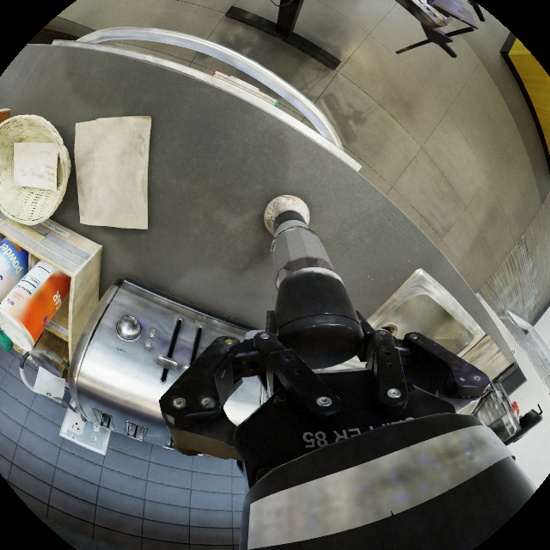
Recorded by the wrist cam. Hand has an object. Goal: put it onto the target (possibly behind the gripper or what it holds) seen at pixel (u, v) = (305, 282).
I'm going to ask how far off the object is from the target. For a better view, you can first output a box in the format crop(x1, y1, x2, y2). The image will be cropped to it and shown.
crop(240, 230, 390, 380)
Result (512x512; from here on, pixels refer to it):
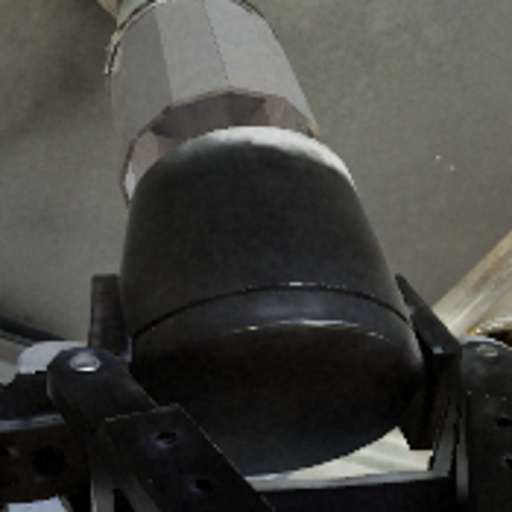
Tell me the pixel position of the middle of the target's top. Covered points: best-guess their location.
(224, 177)
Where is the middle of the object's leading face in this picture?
(242, 208)
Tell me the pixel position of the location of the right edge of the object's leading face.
(353, 186)
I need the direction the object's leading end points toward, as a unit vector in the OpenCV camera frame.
[0.01, -0.69, 0.72]
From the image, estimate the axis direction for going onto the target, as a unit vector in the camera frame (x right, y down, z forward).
[-0.06, -0.58, 0.81]
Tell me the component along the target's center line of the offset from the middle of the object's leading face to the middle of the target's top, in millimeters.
12.2 mm
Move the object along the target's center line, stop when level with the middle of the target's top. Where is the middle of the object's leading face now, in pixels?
(232, 174)
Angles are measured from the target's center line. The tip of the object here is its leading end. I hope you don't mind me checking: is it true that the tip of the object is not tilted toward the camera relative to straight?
No
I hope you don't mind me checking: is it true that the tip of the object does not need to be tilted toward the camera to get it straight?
Yes
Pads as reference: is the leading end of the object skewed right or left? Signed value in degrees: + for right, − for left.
1
